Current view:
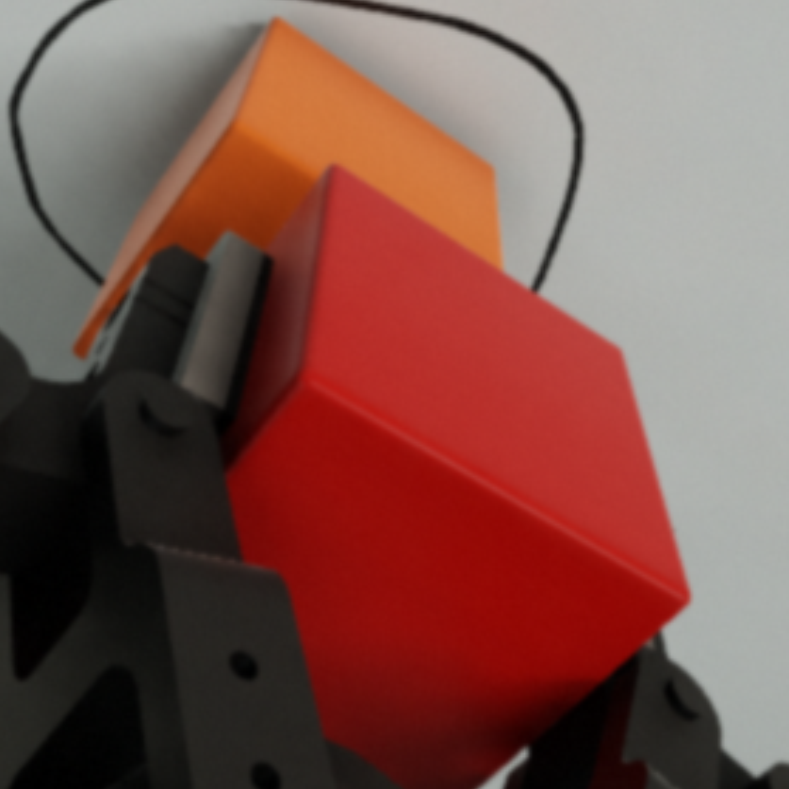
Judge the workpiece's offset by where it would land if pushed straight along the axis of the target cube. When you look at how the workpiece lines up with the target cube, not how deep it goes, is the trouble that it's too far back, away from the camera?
No
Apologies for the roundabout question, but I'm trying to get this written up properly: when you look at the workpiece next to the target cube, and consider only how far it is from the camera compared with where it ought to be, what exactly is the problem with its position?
It's too close to the camera
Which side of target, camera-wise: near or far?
Near.
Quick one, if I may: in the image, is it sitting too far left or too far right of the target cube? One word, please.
right
